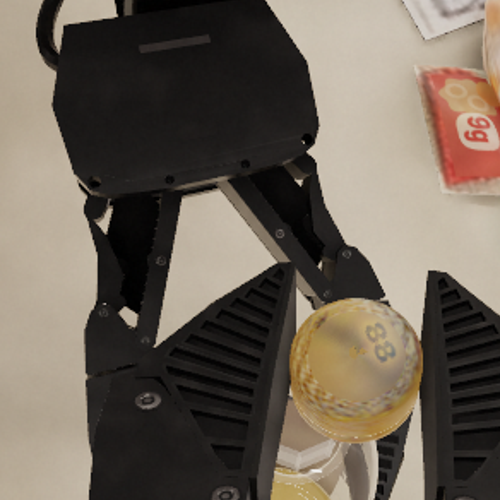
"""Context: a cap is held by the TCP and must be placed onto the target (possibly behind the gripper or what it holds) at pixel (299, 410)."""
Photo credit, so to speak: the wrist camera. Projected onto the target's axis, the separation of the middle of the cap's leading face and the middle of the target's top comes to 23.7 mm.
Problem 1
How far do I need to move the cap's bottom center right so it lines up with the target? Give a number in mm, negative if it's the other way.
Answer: -11.8

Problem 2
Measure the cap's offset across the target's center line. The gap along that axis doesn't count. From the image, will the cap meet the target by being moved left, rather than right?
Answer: Yes

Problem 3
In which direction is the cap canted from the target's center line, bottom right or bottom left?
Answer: Right

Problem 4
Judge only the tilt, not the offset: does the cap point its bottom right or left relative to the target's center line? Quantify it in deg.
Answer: 5° right
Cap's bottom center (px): (355, 382)
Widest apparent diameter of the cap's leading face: 128 px
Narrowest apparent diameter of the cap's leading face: 119 px
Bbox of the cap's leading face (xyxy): [290, 324, 418, 443]
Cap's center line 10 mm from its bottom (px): (356, 366)
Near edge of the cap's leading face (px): (341, 442)
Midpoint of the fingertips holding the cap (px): (359, 315)
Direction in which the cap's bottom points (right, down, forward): [-0.08, 0.43, 0.90]
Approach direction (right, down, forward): [-0.17, 0.43, 0.89]
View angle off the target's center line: 19°
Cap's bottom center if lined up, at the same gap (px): (305, 378)
